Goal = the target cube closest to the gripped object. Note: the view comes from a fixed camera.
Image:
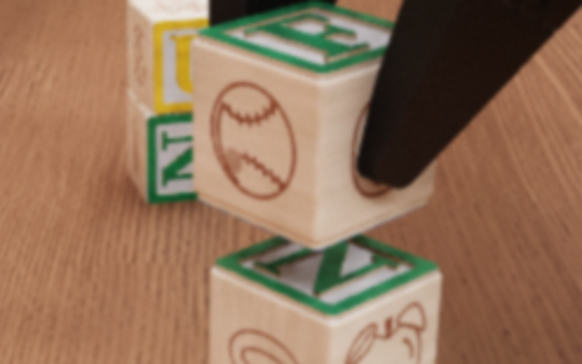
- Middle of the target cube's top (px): [326, 263]

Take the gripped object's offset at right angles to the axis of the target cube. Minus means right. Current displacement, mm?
3 mm

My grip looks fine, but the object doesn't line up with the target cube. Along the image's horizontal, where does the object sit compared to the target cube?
To the left of it.
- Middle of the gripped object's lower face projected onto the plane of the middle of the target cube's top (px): [310, 268]
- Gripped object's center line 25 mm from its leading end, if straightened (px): [318, 59]
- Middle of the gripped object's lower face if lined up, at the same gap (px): [329, 196]
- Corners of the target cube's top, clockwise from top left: [210, 261], [321, 218], [442, 265], [332, 316]
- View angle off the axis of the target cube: 65°
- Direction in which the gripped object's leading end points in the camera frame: [-0.02, 0.91, 0.40]
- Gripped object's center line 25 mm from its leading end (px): [317, 60]
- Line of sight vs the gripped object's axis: 66°
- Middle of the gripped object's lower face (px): [312, 200]

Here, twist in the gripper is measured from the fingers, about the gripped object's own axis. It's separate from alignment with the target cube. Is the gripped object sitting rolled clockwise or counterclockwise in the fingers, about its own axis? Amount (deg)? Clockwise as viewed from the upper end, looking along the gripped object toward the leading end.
Clockwise, 1°
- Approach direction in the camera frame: [-0.02, 0.93, 0.38]

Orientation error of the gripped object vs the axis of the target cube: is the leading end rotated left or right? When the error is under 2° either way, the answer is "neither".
neither

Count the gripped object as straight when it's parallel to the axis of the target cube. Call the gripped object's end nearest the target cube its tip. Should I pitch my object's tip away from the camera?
No.

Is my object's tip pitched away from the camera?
Yes.
